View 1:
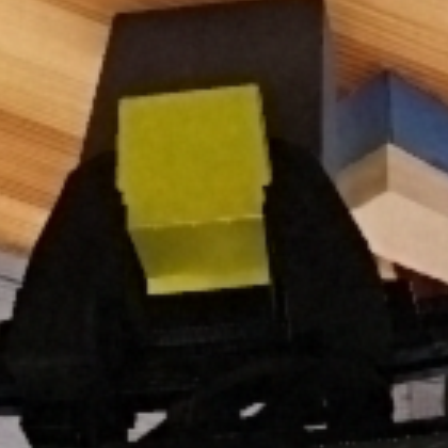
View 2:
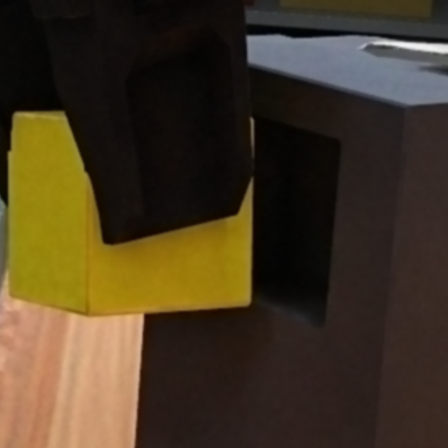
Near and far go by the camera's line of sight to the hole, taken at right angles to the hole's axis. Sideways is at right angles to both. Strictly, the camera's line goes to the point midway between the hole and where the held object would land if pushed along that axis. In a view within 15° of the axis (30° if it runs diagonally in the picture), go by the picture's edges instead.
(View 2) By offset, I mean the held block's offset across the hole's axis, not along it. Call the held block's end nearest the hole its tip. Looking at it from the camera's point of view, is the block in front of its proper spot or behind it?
behind
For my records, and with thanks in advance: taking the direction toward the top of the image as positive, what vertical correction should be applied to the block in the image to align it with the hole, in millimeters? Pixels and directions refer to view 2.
-2.9 mm
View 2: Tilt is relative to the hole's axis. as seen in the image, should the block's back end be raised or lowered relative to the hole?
it should be lowered.
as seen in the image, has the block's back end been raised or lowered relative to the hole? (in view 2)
it's been raised.
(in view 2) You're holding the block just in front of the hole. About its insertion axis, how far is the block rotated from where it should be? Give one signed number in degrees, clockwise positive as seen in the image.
-8°
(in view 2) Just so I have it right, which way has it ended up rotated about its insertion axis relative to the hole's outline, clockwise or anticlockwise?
Anticlockwise
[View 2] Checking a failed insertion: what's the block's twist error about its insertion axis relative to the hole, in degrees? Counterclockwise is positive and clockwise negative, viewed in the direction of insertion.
8°
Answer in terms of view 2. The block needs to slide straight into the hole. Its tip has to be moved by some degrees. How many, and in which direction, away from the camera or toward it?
8 degrees, away from the camera.
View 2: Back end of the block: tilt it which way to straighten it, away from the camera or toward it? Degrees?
Toward the camera, 8°
